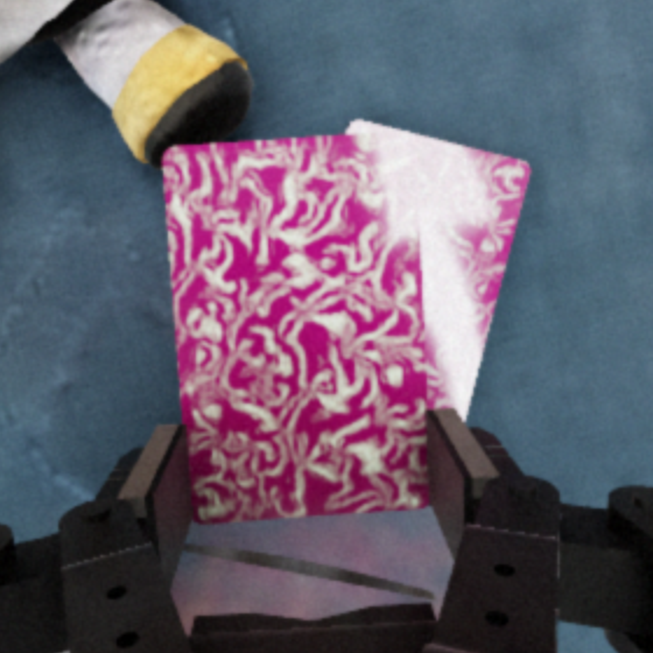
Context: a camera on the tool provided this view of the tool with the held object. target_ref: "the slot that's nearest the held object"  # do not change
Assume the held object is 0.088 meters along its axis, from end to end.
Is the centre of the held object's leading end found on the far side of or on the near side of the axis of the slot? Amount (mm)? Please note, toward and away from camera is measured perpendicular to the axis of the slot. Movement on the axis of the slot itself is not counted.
0.8 mm to the far side
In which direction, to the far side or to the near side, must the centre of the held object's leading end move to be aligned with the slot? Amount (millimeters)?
0.8 mm to the near side
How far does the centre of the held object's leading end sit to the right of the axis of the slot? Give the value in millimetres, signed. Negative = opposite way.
-0.4
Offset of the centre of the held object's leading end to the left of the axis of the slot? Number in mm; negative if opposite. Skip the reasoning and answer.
0.4
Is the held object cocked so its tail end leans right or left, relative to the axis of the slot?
Left
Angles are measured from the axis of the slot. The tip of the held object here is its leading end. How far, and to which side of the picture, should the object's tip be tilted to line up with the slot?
15° to the left
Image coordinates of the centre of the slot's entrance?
x=302, y=567
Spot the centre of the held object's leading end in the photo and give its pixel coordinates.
x=312, y=516
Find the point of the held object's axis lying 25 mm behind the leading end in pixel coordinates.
x=305, y=412
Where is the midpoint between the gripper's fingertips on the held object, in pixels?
x=308, y=460
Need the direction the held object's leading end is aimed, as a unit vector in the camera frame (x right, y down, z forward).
[0.06, 0.99, 0.08]
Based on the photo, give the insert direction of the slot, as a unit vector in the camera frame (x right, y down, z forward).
[-0.20, 0.98, 0.08]
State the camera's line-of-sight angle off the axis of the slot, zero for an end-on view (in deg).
63
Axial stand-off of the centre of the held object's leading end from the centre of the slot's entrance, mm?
12.2 mm
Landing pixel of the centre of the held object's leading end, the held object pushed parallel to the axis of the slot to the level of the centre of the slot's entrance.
x=301, y=565
